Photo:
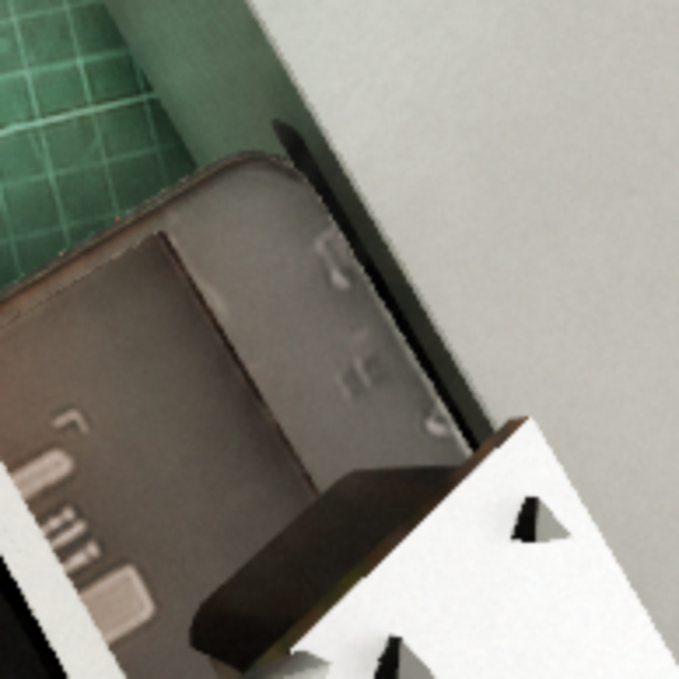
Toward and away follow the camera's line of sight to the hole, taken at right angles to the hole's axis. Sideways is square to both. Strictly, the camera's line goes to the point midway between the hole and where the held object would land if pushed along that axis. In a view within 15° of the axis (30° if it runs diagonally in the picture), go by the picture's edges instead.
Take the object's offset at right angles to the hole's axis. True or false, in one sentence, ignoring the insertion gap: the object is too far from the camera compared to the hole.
False, it is not too far from the camera.
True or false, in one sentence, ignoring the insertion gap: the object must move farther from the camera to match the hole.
True, it must move farther from the camera.
